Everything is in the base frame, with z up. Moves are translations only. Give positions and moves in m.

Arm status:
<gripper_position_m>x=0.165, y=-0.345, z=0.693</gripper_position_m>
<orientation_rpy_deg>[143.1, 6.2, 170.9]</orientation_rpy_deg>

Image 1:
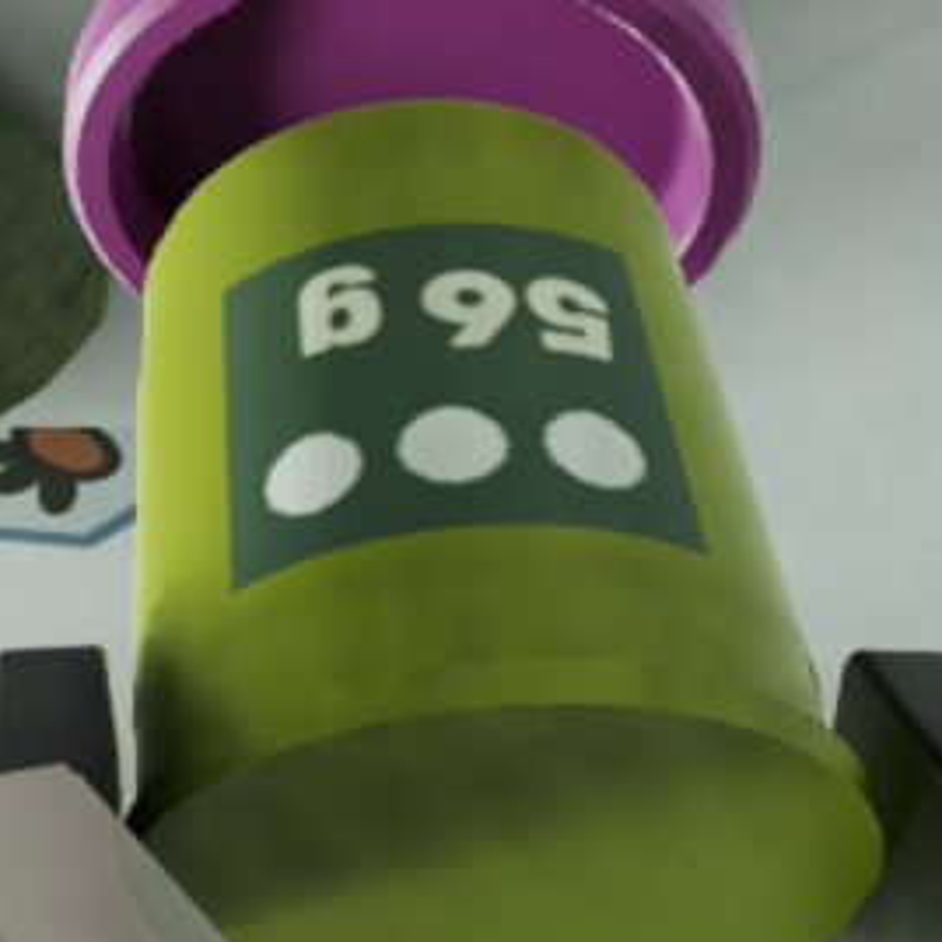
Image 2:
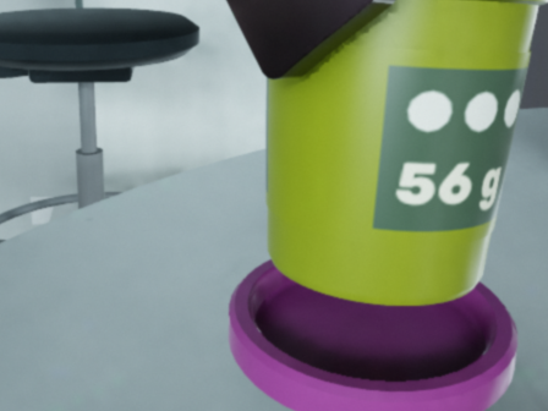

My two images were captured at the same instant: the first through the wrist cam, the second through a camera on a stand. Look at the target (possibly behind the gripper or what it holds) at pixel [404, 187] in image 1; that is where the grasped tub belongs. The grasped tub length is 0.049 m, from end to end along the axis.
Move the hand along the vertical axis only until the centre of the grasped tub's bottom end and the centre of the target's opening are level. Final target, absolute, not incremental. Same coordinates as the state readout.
x=0.165, y=-0.345, z=0.685
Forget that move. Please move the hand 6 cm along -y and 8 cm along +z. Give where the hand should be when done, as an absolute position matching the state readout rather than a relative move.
x=0.165, y=-0.405, z=0.773
